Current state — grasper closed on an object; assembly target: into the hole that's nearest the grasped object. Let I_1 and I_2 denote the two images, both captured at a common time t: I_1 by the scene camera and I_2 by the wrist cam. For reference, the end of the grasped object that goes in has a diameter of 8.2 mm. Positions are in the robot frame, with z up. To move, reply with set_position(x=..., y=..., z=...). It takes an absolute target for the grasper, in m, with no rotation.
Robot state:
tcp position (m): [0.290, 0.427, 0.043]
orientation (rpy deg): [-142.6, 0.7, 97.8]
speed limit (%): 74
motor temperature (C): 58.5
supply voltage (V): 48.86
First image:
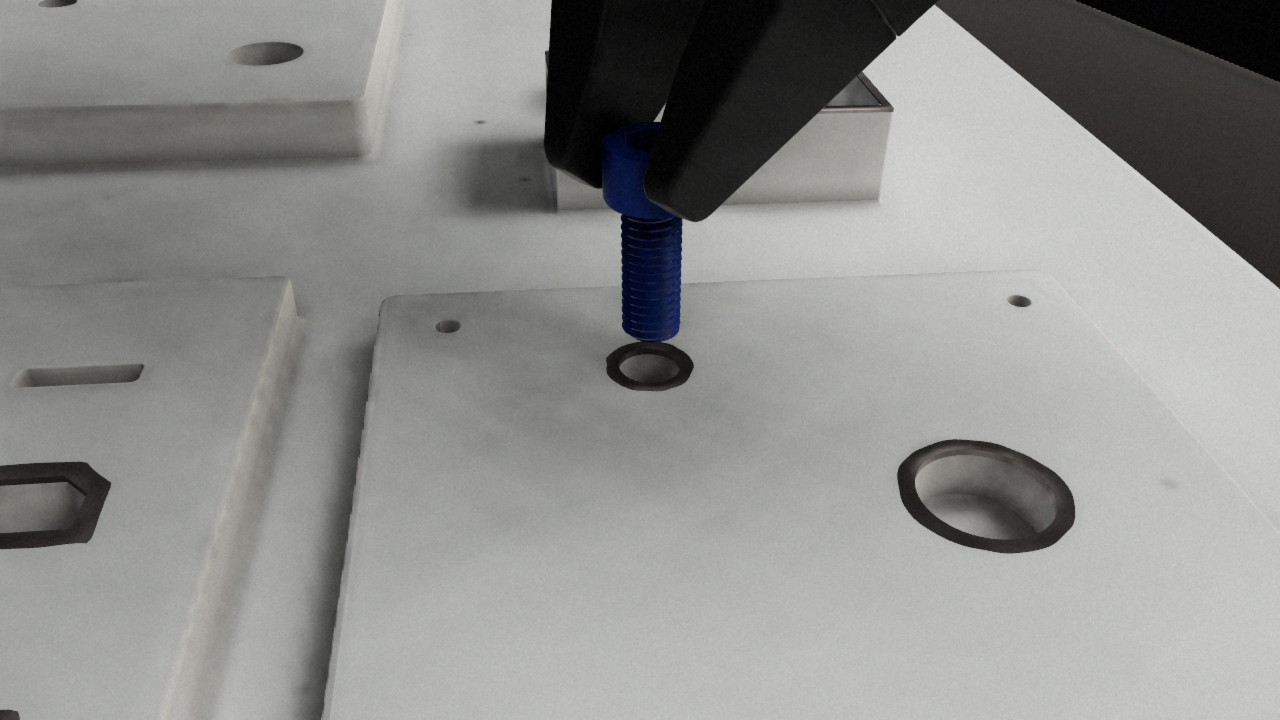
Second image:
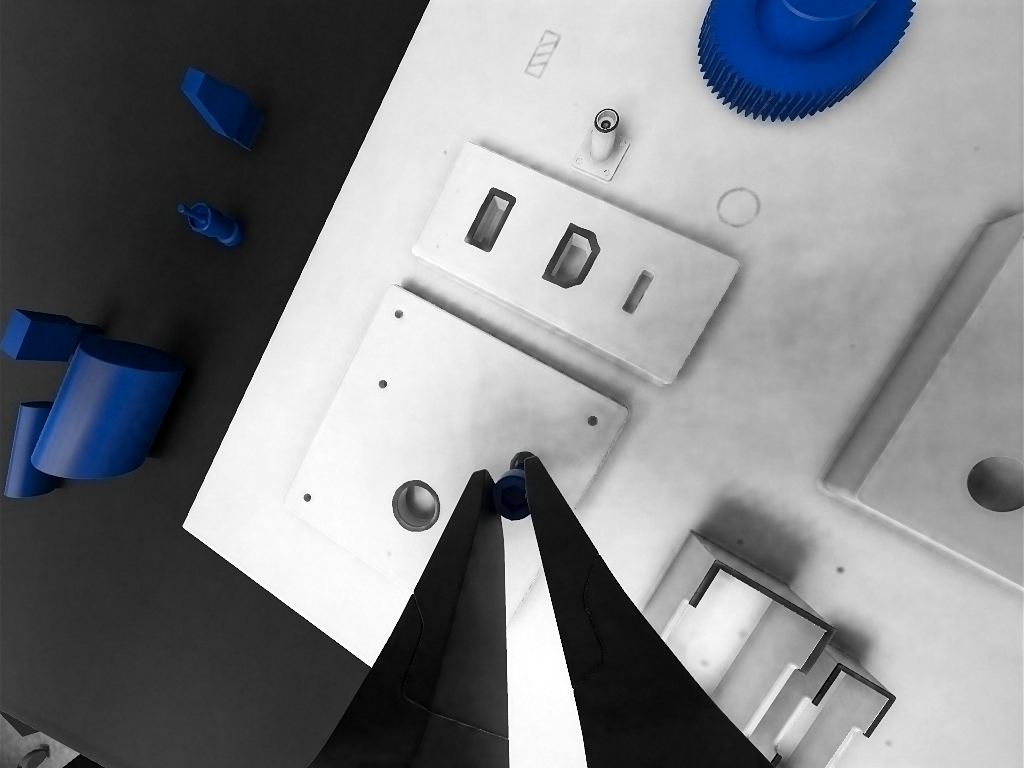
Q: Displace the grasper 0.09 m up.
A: set_position(x=0.290, y=0.427, z=0.133)
